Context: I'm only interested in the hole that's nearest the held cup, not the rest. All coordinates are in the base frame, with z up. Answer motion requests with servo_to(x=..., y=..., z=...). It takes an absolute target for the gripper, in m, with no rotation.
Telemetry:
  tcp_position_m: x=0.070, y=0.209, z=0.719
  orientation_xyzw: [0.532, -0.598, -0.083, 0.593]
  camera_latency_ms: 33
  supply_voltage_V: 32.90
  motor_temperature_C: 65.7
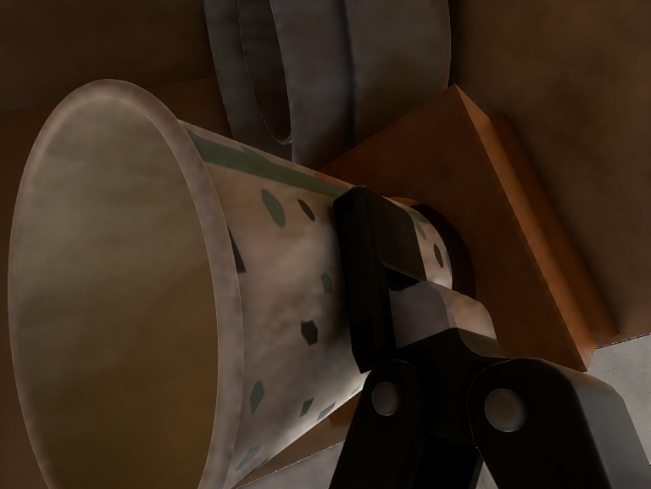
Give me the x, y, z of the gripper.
x=0.070, y=0.209, z=0.719

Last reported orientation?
[0.532, -0.598, -0.083, 0.593]
